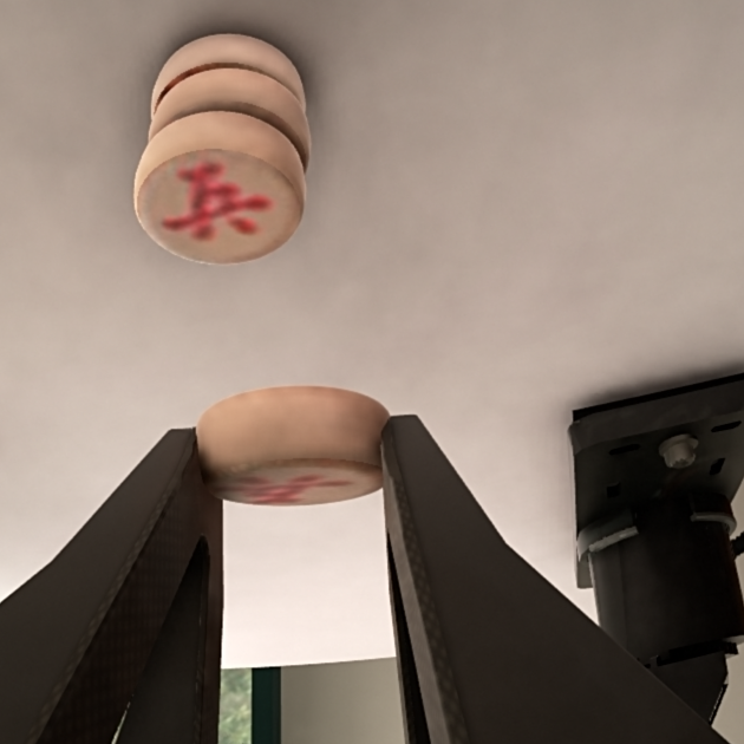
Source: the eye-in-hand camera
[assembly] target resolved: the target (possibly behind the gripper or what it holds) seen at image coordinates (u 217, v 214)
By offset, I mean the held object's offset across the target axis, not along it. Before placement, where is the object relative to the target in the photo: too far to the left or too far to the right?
It's too far to the right.
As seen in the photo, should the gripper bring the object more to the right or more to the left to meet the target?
It should bring it more to the left.
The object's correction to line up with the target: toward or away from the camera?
Toward
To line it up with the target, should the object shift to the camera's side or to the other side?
the camera's side
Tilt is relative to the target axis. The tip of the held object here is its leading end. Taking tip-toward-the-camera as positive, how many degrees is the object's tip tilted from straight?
10 degrees
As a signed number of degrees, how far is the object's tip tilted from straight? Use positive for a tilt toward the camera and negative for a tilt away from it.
+10°
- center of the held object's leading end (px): (293, 416)
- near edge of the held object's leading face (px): (301, 380)
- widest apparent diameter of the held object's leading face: 193 px
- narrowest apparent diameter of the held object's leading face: 63 px
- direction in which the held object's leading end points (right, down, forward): [-0.04, -0.92, 0.40]
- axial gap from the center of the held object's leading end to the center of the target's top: 30.6 mm
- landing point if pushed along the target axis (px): (292, 246)
